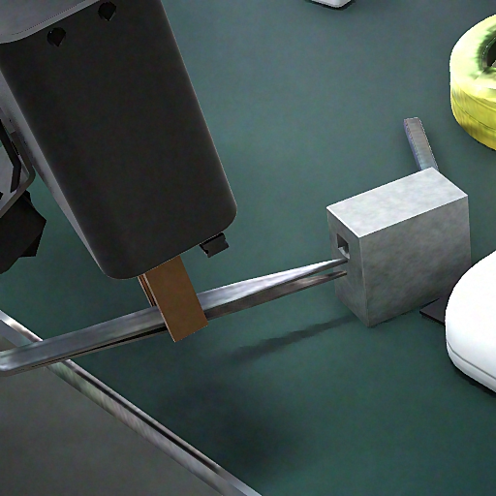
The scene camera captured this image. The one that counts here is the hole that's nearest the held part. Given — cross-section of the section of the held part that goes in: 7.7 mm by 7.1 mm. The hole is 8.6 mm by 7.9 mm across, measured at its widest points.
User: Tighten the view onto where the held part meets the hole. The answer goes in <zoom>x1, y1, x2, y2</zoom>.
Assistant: <zoom>270, 200, 400, 330</zoom>
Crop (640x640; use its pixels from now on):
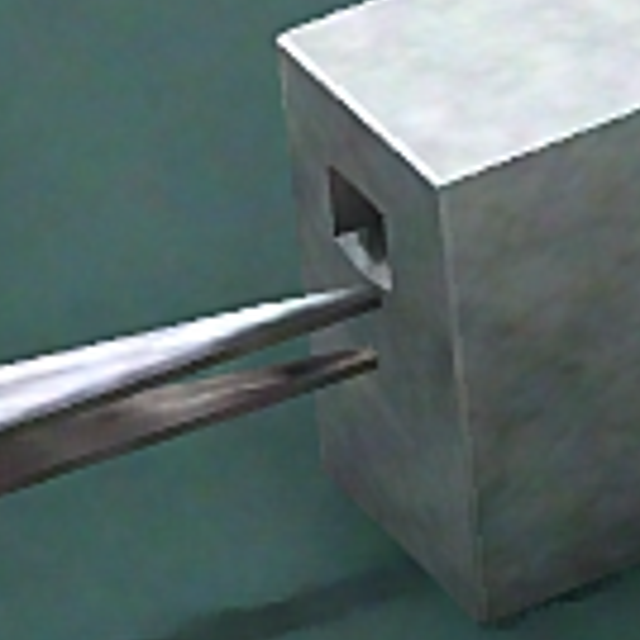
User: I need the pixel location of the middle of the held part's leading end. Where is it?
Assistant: (375, 326)
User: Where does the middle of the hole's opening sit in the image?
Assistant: (359, 230)
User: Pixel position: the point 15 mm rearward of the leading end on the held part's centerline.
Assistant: (188, 379)
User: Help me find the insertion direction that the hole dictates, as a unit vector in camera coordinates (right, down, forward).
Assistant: [0.89, -0.34, 0.31]
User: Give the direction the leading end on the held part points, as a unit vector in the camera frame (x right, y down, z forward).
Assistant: [0.92, -0.26, 0.28]
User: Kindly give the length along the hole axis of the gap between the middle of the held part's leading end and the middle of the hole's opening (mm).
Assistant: 2.4
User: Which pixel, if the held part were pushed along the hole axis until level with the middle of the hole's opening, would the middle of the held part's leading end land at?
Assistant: (403, 315)
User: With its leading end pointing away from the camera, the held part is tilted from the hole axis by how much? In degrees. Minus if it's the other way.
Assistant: -1.6
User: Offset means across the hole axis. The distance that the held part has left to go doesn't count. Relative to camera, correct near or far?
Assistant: Far
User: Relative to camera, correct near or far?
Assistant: Far
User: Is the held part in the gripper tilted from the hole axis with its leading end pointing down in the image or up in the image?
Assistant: down
